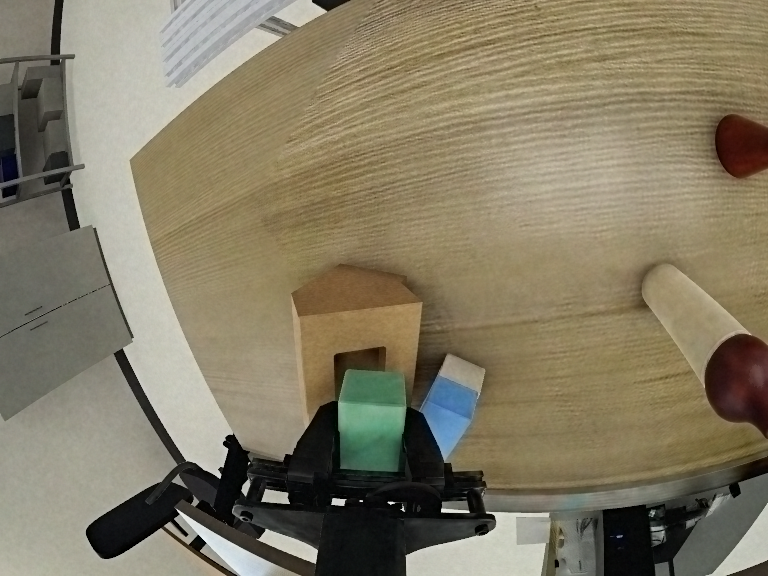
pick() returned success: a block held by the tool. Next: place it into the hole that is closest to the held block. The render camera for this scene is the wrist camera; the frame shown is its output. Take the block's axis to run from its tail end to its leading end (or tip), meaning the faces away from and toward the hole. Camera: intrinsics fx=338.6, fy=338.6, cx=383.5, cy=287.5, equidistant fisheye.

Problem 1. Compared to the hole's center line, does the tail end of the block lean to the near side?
Yes
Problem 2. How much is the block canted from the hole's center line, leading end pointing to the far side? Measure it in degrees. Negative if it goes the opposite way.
14
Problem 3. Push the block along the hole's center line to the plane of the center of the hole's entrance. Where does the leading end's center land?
(360, 392)
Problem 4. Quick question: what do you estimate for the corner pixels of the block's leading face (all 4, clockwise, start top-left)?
(345, 367), (404, 371), (395, 455), (345, 452)
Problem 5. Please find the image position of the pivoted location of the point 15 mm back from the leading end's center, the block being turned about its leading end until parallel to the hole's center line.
(382, 435)
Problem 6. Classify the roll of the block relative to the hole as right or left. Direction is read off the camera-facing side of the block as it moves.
Right
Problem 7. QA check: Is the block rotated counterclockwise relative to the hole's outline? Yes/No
No
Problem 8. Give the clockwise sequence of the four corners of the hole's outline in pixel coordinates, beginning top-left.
(333, 353), (386, 345), (382, 422), (336, 431)
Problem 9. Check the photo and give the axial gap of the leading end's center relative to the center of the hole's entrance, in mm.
21.6 mm
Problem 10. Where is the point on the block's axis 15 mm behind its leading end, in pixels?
(371, 434)
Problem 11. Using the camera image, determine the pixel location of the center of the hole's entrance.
(360, 392)
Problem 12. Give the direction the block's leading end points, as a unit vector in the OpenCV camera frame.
[0.02, -0.28, 0.96]
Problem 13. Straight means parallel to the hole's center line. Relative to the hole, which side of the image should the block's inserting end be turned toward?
Left
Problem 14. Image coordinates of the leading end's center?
(372, 416)
